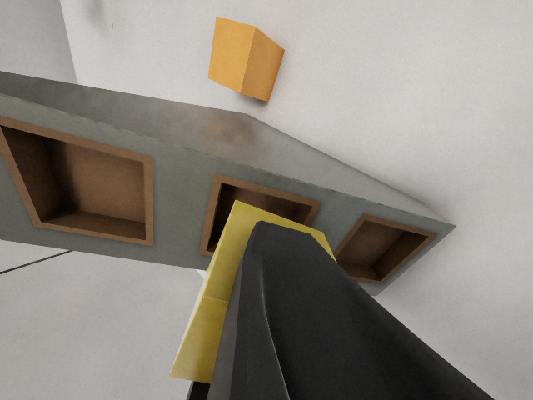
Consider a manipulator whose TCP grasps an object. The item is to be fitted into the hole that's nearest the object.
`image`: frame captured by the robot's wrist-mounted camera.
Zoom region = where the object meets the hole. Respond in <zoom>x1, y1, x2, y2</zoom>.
<zoom>160, 100, 370, 310</zoom>
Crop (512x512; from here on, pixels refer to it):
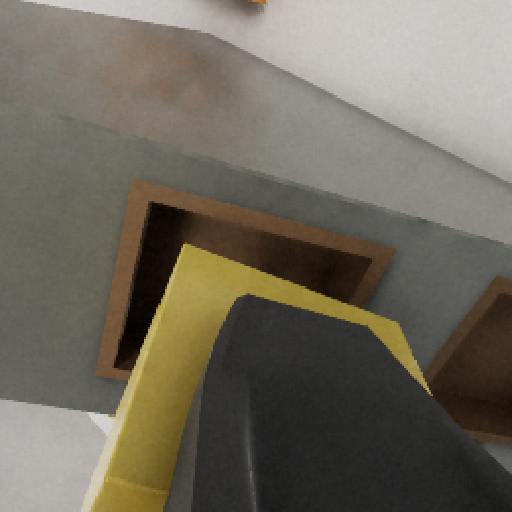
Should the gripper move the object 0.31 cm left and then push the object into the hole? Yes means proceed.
No. Tilt the object's tail end 3 deg right and 5 deg farther from the camera, pivoting on its leading end. Twist it 5 deg counterclockwise, as seen from its tail end. Then make that move, and guide it straight in.
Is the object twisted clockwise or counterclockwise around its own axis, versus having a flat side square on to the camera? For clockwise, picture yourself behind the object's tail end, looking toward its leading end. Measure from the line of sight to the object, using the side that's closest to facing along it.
Clockwise
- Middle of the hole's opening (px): [234, 317]
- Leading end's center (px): [251, 365]
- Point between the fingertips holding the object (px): [231, 428]
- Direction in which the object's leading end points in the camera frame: [0.00, -0.46, 0.89]
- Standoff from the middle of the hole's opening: 1.31 cm
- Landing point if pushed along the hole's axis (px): [248, 318]
